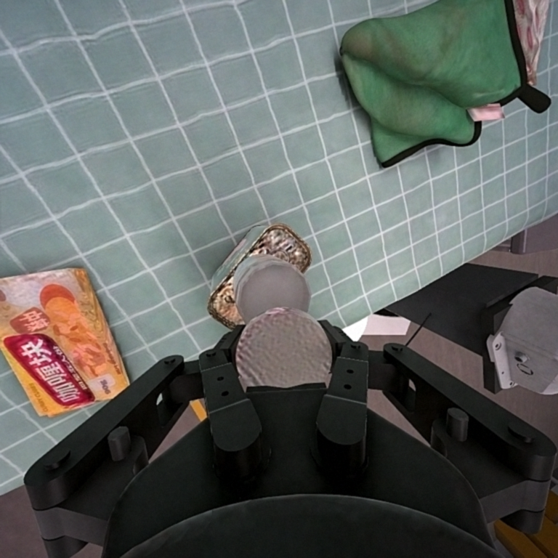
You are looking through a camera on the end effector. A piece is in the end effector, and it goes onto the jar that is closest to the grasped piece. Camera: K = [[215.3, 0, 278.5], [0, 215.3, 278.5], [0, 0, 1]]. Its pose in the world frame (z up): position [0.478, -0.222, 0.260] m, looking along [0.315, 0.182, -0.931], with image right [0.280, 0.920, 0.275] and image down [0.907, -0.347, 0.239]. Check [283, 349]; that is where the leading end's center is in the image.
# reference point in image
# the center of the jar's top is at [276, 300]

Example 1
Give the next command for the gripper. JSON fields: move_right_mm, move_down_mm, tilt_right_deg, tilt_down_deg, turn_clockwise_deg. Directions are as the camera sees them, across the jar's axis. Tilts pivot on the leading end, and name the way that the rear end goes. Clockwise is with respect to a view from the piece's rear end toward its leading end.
{"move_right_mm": -1.0, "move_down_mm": -27.7, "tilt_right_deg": 15, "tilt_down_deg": 4, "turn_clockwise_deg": 0}
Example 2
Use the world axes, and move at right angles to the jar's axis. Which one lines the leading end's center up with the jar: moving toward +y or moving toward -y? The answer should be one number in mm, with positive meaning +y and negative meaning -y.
7
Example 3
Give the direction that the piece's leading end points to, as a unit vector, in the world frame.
[0.14, 0.23, -0.96]
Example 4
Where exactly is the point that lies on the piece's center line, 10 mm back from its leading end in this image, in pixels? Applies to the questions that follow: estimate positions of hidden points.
[283, 358]
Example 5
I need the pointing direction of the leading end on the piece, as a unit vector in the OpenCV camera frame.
[-0.01, -0.18, 0.98]
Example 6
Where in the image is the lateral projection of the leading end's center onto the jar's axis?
[281, 307]
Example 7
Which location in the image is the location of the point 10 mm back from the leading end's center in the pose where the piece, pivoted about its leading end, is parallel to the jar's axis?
[288, 359]
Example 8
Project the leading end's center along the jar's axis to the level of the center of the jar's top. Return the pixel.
[277, 339]
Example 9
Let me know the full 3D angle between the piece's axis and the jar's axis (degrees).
16
